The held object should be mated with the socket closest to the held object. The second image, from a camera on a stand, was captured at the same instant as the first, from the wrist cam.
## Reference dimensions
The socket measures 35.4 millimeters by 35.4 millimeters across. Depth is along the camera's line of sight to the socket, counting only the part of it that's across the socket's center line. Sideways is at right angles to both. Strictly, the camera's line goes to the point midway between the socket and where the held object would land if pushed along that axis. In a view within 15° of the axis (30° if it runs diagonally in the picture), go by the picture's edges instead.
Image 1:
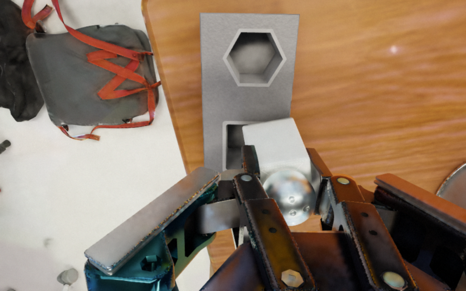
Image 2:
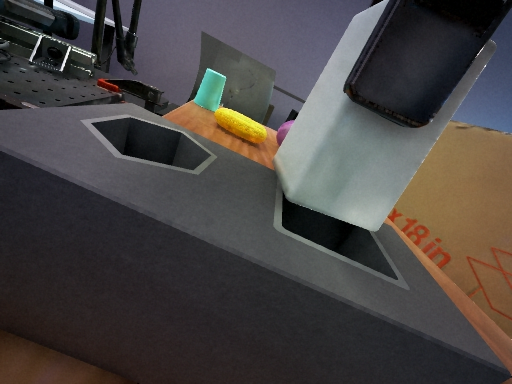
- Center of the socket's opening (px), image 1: (250, 148)
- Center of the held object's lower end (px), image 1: (270, 144)
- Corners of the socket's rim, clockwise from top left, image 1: (225, 124), (277, 125), (273, 170), (225, 169)
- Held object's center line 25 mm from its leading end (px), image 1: (275, 159)
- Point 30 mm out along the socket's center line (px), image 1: (252, 168)
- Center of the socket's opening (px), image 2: (330, 221)
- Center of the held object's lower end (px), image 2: (316, 193)
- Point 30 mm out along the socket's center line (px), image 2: (387, 139)
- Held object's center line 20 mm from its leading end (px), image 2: (345, 146)
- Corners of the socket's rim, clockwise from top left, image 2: (282, 180), (360, 217), (400, 282), (281, 227)
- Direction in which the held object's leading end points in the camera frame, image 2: [-0.40, 0.83, 0.39]
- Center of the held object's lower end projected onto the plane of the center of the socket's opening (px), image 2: (313, 198)
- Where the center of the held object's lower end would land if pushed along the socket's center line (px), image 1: (270, 142)

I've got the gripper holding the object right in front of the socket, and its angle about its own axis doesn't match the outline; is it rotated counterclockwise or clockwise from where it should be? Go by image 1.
It's rotated 11° counterclockwise from where it should be.

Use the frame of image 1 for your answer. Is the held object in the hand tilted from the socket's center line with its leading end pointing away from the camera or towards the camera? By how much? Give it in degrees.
1° away

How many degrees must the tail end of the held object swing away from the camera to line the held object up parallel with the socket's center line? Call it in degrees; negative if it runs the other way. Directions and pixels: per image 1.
+1

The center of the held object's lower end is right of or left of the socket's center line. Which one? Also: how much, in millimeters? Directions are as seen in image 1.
14.1 mm right

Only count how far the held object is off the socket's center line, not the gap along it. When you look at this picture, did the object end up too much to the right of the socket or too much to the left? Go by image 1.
right

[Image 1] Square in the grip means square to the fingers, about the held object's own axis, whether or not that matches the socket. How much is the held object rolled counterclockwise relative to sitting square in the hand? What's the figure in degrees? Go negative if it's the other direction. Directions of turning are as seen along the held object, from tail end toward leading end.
+13

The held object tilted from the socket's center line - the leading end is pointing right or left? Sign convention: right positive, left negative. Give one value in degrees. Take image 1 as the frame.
-1

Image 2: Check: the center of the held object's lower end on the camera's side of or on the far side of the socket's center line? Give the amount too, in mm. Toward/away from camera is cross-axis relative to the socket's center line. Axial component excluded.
11.0 mm to the far side

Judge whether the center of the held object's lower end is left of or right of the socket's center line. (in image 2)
Left

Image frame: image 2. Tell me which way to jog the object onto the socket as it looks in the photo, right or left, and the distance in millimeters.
Right, 8.9 millimeters
